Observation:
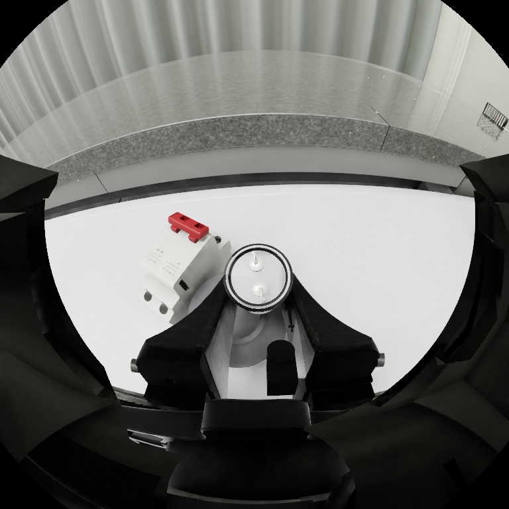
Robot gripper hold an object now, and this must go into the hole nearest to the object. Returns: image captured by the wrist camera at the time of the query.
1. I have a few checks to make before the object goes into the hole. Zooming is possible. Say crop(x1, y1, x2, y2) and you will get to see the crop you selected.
crop(180, 210, 350, 380)
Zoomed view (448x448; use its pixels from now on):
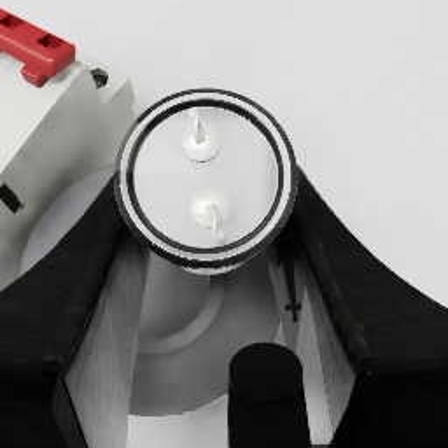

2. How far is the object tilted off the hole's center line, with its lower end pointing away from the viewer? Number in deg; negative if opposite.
12

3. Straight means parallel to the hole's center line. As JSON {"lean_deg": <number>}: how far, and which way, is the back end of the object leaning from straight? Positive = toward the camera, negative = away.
{"lean_deg": 12}

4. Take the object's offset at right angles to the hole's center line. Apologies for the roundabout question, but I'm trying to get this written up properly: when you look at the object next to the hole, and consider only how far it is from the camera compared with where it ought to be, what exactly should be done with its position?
Move it closer to the camera

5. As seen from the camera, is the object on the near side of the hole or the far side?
far

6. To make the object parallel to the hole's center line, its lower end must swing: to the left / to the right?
Left
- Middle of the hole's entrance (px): (148, 279)
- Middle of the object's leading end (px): (208, 212)
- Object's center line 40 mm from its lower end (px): (206, 179)
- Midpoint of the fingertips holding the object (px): (208, 201)
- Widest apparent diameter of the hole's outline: 122 px
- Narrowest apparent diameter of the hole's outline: 116 px
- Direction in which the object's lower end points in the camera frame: [0.03, 0.29, 0.96]
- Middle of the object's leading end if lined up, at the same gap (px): (138, 260)
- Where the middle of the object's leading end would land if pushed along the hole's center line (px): (209, 237)
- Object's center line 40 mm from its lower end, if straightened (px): (204, 127)
